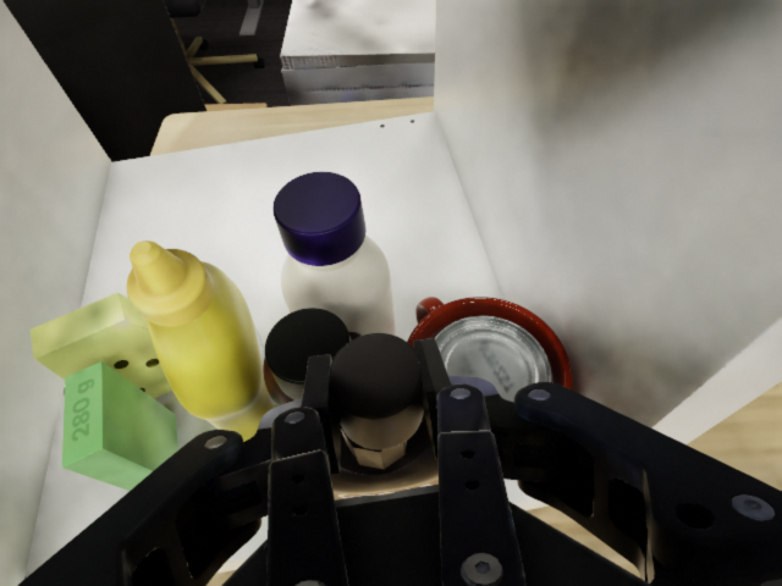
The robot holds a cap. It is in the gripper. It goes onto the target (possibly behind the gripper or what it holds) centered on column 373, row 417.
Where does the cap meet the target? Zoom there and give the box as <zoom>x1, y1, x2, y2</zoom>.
<zoom>280, 320, 450, 490</zoom>
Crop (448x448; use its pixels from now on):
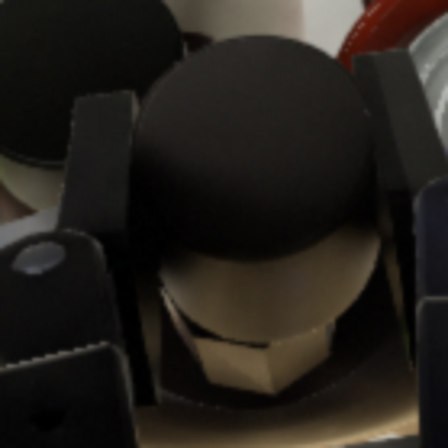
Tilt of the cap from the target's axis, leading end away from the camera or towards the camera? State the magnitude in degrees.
towards, 4°
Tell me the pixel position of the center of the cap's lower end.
(267, 231)
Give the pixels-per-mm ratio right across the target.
7.3
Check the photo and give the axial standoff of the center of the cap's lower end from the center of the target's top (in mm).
9 mm
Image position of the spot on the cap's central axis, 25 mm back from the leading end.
(253, 140)
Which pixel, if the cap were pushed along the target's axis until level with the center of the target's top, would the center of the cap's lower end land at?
(271, 255)
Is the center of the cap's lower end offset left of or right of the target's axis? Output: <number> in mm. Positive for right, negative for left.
+3
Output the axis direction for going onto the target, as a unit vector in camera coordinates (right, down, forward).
[0.05, 0.56, 0.83]
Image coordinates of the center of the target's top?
(247, 258)
